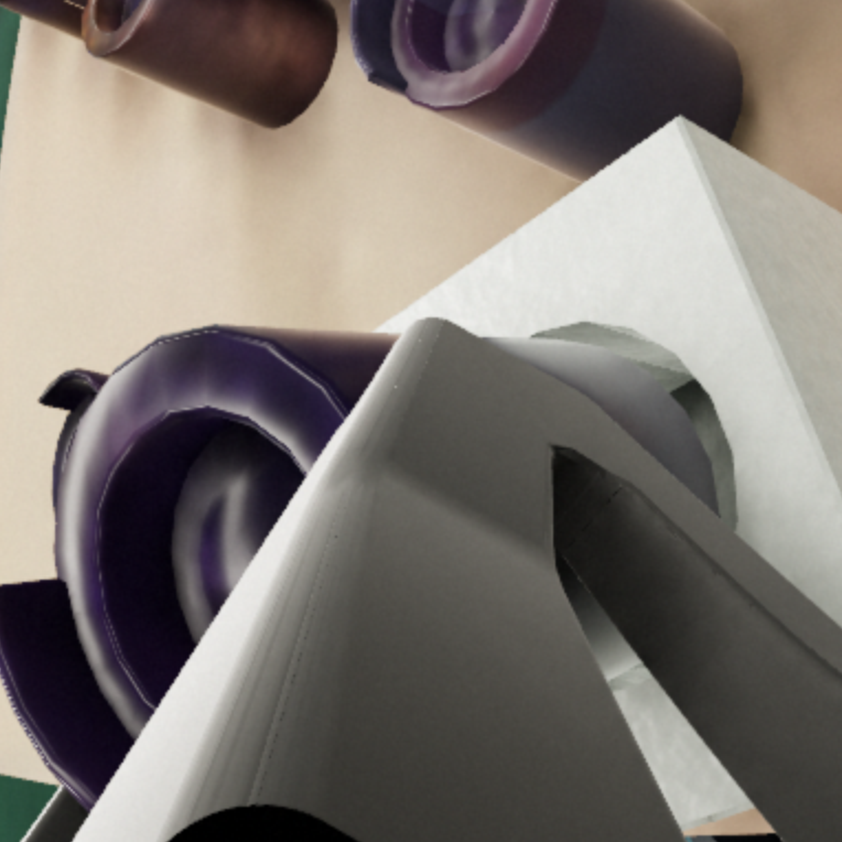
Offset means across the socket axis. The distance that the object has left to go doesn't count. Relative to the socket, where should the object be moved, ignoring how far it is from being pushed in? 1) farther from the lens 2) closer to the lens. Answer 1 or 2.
1

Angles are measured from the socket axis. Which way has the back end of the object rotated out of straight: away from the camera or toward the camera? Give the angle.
Toward the camera, 10°

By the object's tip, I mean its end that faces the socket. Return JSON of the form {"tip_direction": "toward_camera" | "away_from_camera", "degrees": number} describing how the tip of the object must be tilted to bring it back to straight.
{"tip_direction": "toward_camera", "degrees": 10}

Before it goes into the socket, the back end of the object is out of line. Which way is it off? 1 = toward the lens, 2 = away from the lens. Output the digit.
1

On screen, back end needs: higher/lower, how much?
Higher, 9°

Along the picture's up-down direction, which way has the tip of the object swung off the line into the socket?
Upward

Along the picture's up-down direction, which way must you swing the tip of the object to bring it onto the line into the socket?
Downward
